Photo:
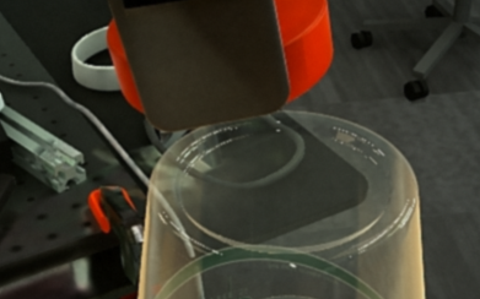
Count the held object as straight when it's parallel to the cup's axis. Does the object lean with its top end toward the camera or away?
toward
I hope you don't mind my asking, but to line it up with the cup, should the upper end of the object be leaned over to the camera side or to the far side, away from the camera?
Far side
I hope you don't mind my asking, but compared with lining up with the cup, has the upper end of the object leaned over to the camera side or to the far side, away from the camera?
Camera side
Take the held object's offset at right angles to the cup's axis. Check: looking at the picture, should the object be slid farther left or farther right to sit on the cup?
Farther right
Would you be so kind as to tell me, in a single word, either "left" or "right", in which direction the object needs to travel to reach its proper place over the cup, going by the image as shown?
right
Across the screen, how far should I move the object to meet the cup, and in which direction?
10.2 mm to the right
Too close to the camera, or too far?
Too close.
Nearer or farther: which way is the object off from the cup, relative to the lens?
Nearer
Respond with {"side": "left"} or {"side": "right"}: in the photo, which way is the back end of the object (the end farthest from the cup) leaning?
{"side": "left"}
